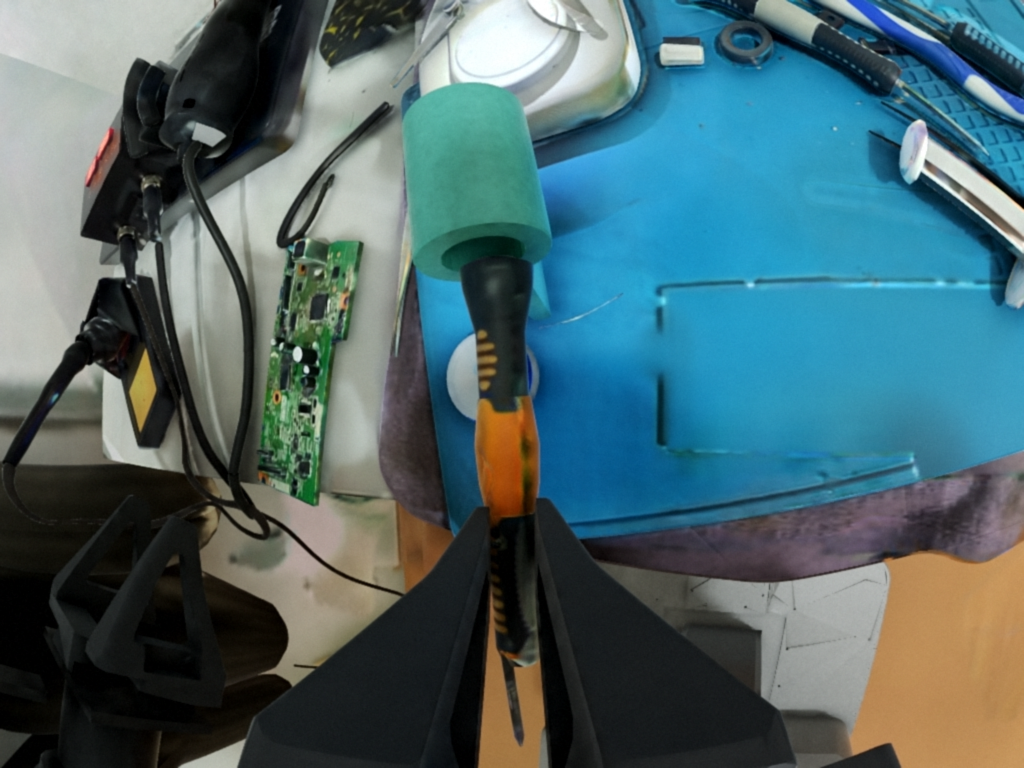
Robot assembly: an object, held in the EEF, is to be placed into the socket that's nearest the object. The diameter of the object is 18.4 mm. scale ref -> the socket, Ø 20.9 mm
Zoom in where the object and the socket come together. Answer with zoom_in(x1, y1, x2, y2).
zoom_in(330, 200, 720, 590)
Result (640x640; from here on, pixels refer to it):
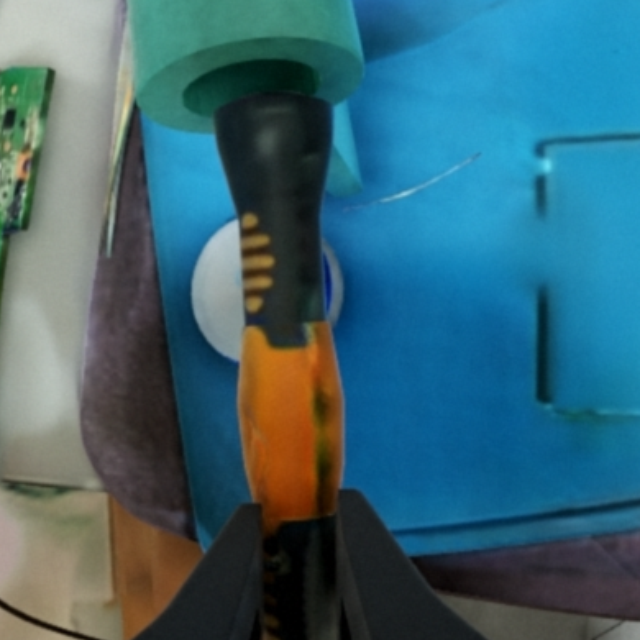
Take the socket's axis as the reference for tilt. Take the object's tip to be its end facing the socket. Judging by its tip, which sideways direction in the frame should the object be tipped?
Left
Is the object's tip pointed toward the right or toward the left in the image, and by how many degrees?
Toward the right, 5°
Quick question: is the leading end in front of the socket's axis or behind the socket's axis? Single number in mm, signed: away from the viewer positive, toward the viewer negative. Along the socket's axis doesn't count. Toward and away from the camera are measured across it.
+1.6
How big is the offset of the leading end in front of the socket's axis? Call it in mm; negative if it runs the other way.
-1.6
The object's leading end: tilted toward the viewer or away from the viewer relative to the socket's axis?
toward
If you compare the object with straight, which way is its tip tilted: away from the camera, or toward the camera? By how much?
Toward the camera, 6 degrees
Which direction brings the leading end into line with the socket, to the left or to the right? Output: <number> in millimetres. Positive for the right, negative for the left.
-2.9
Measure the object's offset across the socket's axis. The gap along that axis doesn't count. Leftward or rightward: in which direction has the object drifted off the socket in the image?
Rightward
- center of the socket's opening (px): (251, 91)
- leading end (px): (272, 100)
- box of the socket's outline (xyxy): [181, 58, 321, 119]
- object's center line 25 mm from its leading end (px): (282, 265)
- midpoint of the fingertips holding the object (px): (299, 529)
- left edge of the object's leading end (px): (218, 104)
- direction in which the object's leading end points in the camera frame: [-0.06, -1.00, 0.04]
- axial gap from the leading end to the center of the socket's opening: 1.3 mm
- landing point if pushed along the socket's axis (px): (271, 92)
